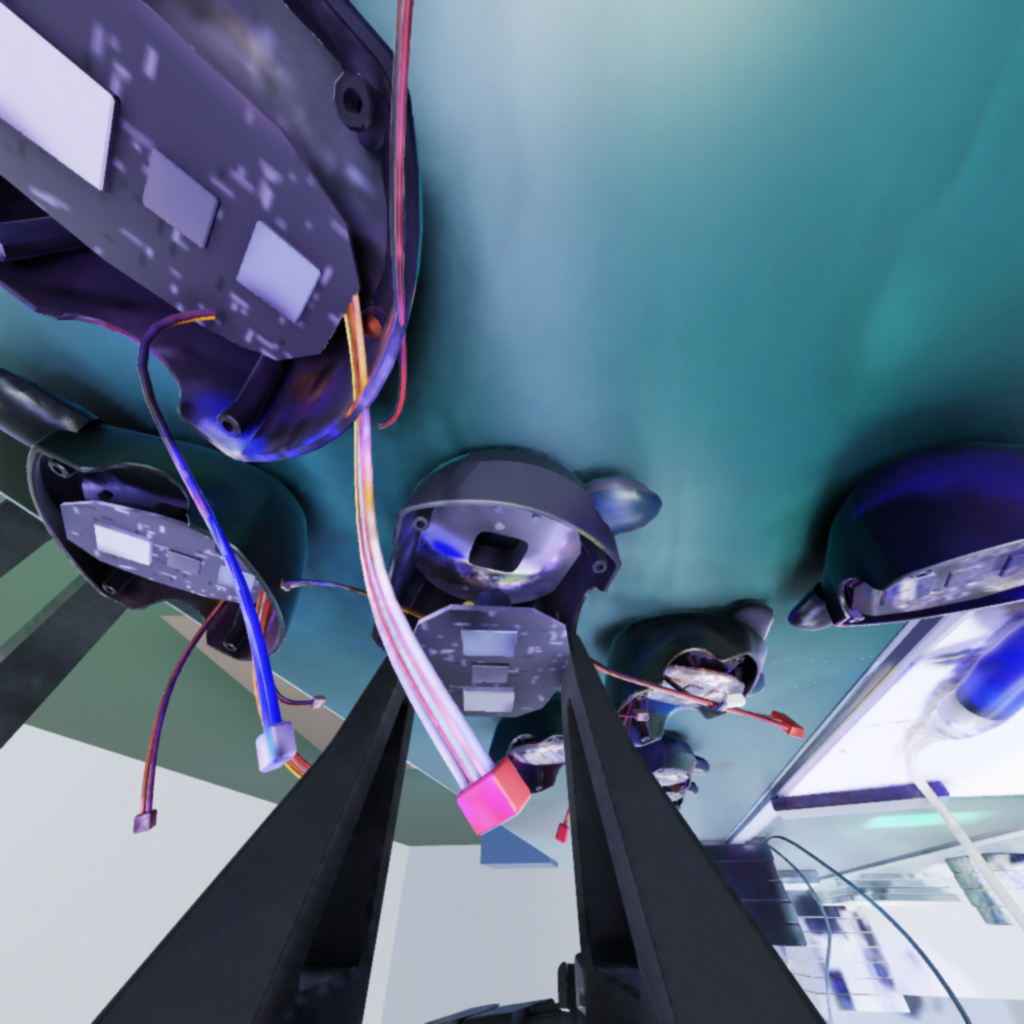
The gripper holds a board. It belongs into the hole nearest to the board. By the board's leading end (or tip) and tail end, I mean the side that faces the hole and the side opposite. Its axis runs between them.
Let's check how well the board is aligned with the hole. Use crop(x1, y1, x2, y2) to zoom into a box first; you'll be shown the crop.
crop(340, 490, 610, 760)
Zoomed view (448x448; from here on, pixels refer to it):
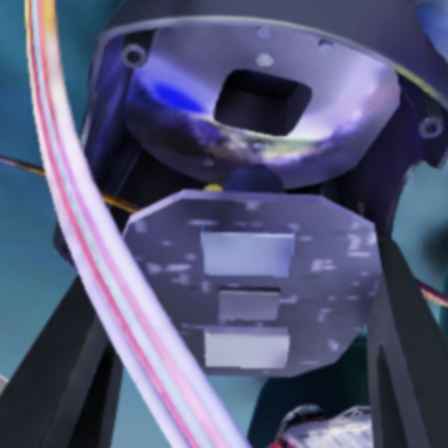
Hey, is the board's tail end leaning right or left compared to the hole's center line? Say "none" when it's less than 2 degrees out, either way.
none
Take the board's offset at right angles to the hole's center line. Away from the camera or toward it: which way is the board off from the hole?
toward
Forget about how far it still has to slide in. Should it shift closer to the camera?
No
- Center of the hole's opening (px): (261, 104)
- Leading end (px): (253, 180)
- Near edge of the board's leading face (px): (254, 161)
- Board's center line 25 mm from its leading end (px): (248, 307)
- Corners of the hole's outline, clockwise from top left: (230, 64), (318, 86), (288, 139), (208, 121)
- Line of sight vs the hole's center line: 49 degrees
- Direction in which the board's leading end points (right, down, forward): [0.00, -0.68, 0.74]
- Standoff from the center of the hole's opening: 28 mm
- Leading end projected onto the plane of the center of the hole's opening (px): (259, 78)
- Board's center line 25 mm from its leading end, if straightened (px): (246, 307)
